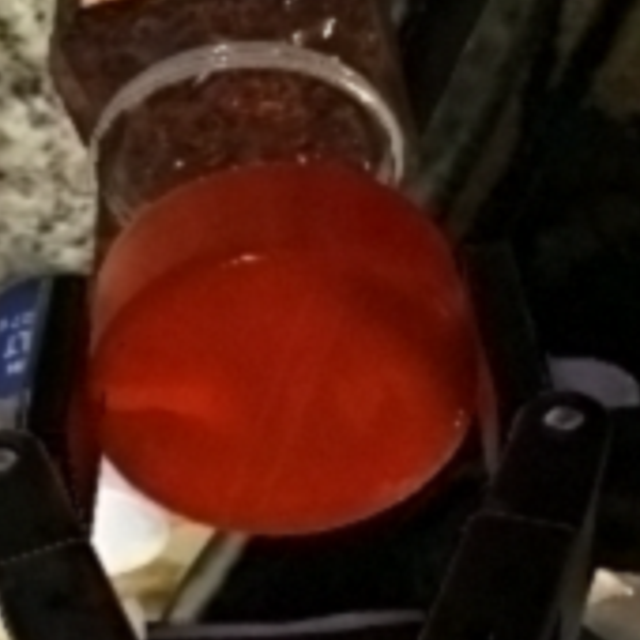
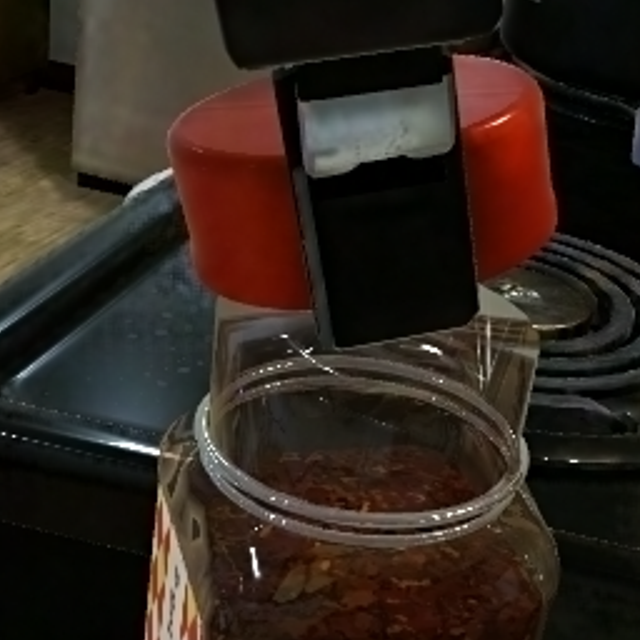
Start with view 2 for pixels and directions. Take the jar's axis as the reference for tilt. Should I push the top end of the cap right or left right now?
Right

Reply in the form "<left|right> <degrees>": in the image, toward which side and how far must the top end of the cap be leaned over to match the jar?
right 16.1

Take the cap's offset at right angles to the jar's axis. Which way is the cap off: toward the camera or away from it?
Away from the camera, 3.1 mm.

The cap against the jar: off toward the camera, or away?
away

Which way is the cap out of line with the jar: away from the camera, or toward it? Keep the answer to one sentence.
It is out of line away from the camera.

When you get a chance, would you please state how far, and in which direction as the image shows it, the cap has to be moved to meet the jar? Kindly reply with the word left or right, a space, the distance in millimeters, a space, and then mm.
right 2.5 mm

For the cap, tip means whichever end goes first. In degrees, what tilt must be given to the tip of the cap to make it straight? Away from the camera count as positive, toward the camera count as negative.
-2.6°

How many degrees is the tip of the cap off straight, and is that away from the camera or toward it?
2.6°, away from the camera

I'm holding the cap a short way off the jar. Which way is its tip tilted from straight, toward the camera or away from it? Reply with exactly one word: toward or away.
away
